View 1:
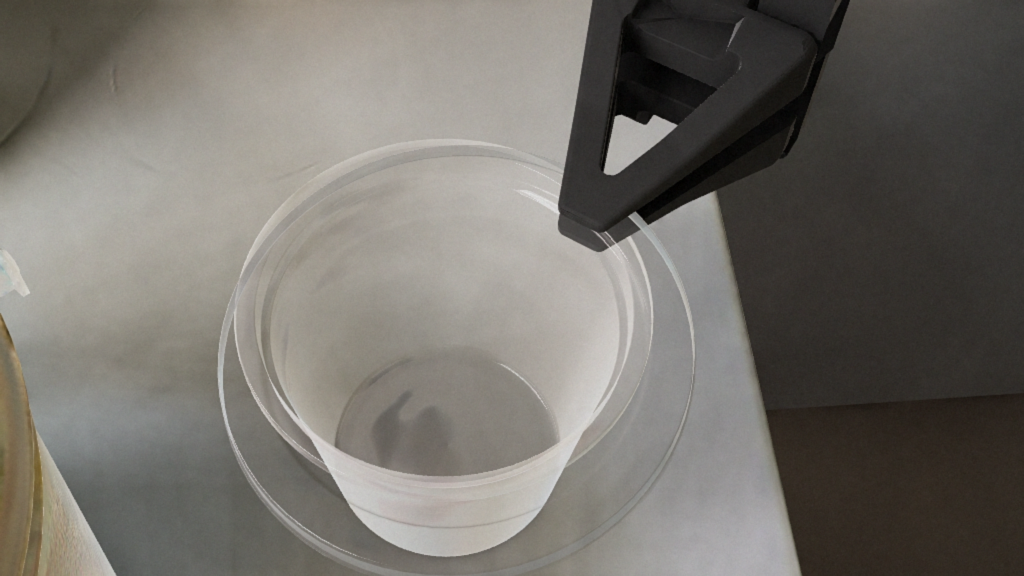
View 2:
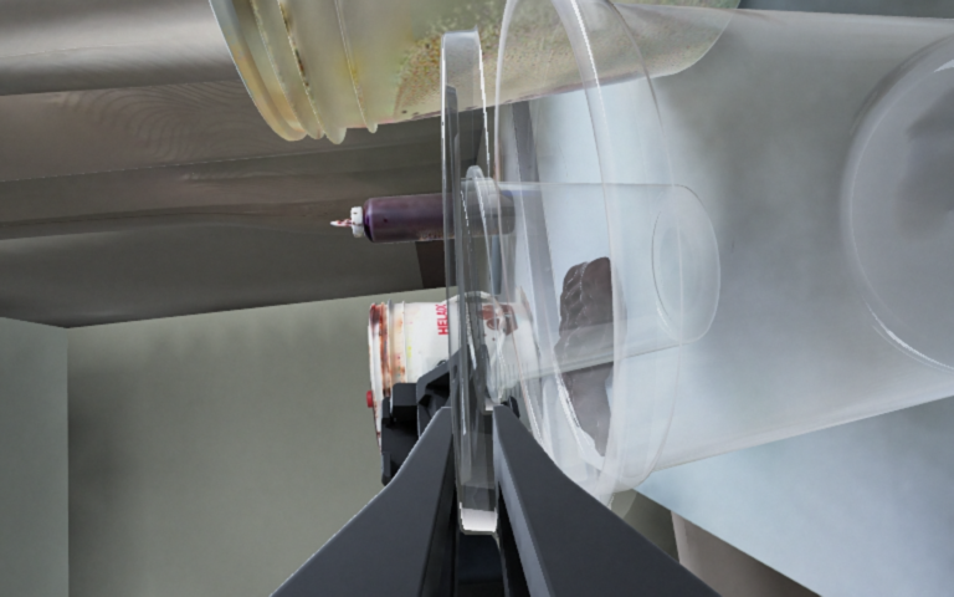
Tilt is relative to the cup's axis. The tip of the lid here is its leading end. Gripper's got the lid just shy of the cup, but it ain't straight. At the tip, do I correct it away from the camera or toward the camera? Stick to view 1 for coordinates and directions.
Toward
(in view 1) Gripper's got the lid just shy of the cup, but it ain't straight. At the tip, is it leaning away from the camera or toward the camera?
Away
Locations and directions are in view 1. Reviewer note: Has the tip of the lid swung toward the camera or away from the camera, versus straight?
The tip has swung 3° away from the camera.
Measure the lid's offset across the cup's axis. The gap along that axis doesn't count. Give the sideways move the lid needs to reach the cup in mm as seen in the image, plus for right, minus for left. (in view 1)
-3.0 mm
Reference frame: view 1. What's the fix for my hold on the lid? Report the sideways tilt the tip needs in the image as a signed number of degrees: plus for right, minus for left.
-4°
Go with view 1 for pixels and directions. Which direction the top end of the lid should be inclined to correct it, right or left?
It should be inclined to the right.
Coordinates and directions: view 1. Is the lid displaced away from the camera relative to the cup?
No
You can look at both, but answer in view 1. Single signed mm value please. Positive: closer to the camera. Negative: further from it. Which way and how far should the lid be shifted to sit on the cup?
-22.4
